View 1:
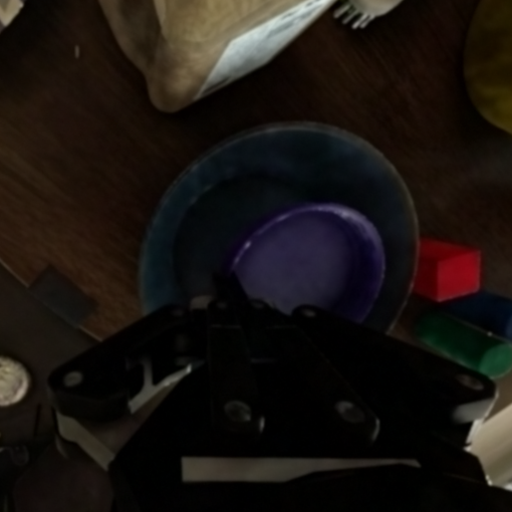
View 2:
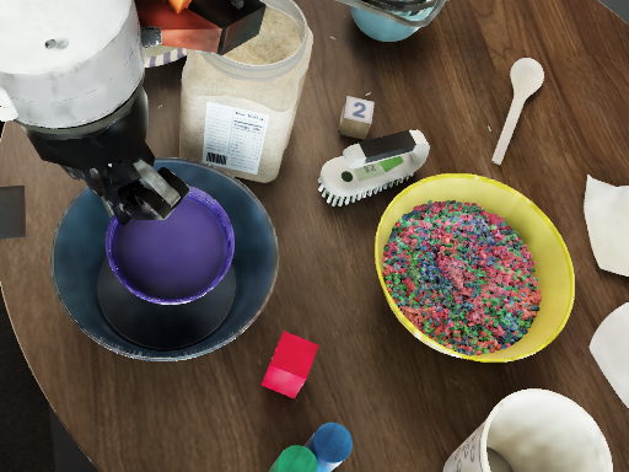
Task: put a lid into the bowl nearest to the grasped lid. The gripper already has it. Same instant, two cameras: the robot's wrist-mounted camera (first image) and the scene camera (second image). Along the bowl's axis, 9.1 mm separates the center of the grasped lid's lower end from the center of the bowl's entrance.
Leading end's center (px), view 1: [289, 279]
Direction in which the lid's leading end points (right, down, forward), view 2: [-0.19, 0.32, 0.93]
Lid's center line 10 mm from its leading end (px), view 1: [299, 287]
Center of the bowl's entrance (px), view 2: [167, 252]
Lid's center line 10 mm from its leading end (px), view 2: [171, 243]
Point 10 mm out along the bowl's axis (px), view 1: [286, 283]
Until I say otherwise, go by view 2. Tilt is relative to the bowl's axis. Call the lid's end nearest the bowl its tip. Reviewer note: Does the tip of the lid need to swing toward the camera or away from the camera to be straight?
The tip needs to swing 9° toward the camera.
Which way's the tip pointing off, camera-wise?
Away from the camera.
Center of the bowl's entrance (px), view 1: [279, 278]
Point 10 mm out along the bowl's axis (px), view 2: [167, 247]
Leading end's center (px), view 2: [170, 247]
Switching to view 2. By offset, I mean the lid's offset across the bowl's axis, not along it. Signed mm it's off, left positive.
-2.6 mm
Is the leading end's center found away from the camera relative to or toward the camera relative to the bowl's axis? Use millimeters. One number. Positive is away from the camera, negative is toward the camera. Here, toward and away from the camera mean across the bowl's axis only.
0.2
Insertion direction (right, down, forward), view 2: [-0.18, 0.45, 0.87]
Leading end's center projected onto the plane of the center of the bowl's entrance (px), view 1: [282, 275]
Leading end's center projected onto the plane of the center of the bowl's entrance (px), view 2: [170, 252]
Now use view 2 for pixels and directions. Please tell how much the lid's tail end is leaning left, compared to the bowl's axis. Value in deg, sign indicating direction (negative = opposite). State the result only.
0
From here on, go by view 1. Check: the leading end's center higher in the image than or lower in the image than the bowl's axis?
Higher
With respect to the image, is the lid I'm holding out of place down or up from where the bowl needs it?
up
